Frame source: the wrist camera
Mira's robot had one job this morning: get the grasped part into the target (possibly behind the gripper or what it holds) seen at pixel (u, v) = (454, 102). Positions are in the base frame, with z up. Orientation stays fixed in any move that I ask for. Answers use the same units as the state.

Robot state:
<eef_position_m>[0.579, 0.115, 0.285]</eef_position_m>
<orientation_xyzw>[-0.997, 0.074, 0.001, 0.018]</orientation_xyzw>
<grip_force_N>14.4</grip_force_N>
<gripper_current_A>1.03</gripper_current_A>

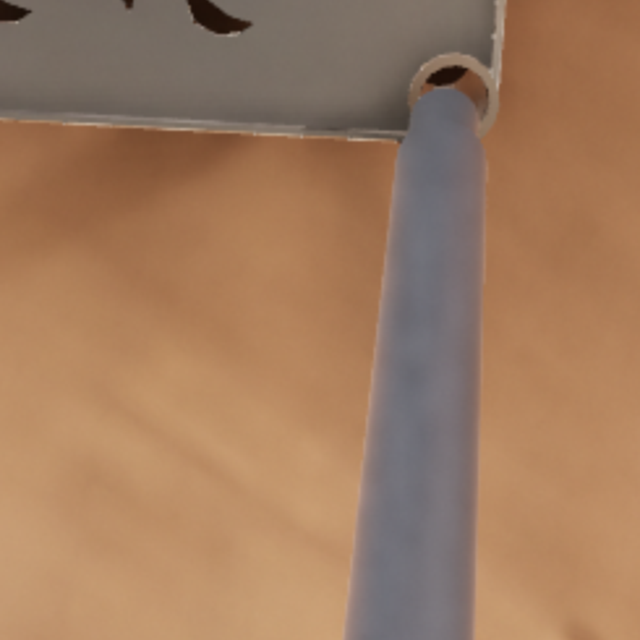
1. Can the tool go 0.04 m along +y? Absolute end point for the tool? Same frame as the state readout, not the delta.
[0.579, 0.155, 0.285]
